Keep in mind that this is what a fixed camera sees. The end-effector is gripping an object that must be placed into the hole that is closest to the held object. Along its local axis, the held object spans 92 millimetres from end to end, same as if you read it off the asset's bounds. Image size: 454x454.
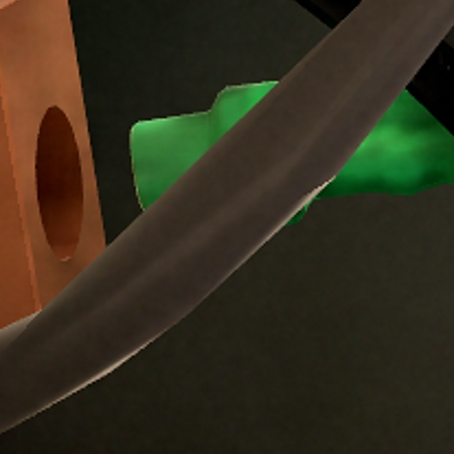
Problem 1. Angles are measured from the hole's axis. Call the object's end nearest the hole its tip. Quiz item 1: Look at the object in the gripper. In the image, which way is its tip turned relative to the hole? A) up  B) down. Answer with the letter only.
B

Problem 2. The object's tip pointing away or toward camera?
toward

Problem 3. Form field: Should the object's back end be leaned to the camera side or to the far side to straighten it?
The back end should be leaned 9.7° to the camera side.
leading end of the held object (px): (137, 169)
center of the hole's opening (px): (59, 183)
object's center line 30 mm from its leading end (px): (364, 140)
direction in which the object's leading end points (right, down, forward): [-0.99, 0.13, -0.01]

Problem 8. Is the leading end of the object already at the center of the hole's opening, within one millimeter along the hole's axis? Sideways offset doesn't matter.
no
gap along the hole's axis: 11 mm
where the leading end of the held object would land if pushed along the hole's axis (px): (59, 176)
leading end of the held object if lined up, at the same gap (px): (138, 176)
